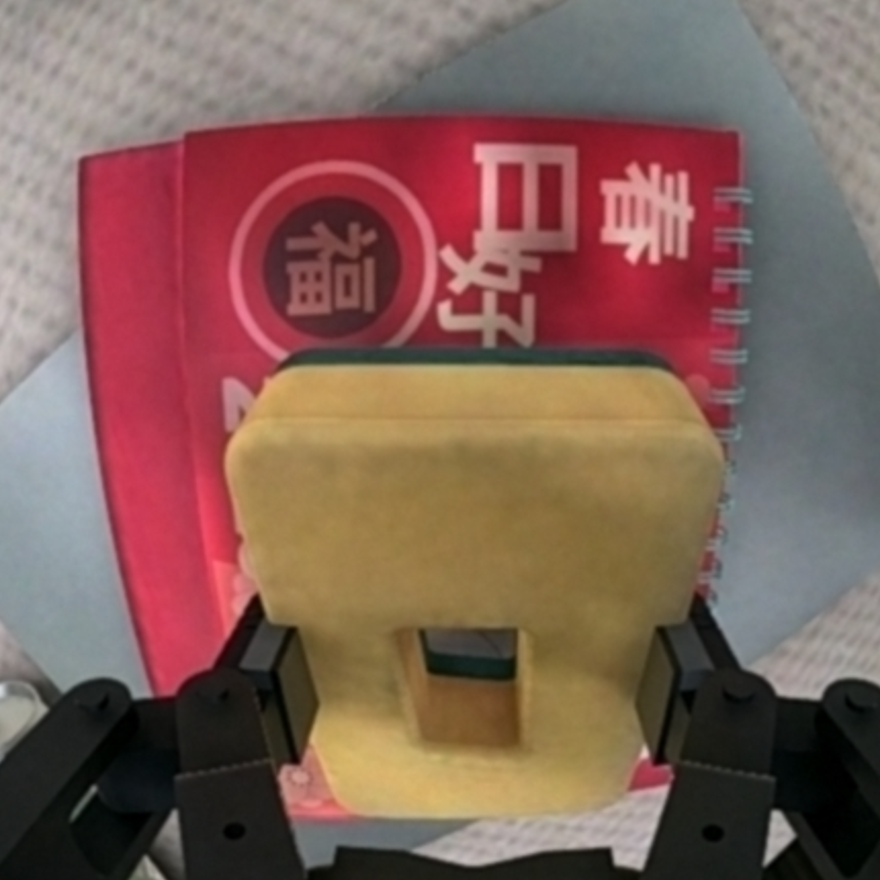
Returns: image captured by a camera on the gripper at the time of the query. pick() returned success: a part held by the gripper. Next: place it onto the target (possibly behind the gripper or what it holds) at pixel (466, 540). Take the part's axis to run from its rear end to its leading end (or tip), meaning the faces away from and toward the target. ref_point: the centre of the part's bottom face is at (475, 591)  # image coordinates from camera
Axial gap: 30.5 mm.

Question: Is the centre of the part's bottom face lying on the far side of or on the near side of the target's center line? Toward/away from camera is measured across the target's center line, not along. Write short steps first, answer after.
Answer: Leading end at (475, 591), target at (466, 540)
Gap along the axis ≈ 30.5 mm
Pushed straight on, it lands at (464, 534)
Its miss has a component of 5.7 px to the near side
Scale that way ≈ 3.51 px/mm
Offset = 5.7 / 3.51 = 1.6 mm
Final answer: near side
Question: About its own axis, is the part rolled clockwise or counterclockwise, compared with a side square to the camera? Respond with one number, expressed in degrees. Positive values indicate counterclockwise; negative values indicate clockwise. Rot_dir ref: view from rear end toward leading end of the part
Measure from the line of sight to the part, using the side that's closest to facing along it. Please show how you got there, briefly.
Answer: Across its leading end, its midline runs from (309, 586) to (641, 588)
Square to the camera, that would run from (309, 586) to (640, 589)
So it's rolled about 0°
Final answer: 0
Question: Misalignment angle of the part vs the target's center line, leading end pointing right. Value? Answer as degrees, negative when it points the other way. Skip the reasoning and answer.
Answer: 8
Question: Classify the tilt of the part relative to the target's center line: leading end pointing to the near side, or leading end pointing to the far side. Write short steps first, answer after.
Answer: If it were straight, the part would be seen about 29° from end-on
It's seen about 44° from end-on
Its rear end leans 44 - 29 = 15° to the far side, so its leading end points to the near side
Final answer: near side
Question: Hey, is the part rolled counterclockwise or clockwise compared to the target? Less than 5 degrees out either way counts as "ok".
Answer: ok
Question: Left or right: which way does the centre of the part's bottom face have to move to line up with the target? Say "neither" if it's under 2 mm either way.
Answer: neither
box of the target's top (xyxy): [174, 124, 740, 816]
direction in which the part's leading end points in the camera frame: [0.00, -0.46, 0.89]
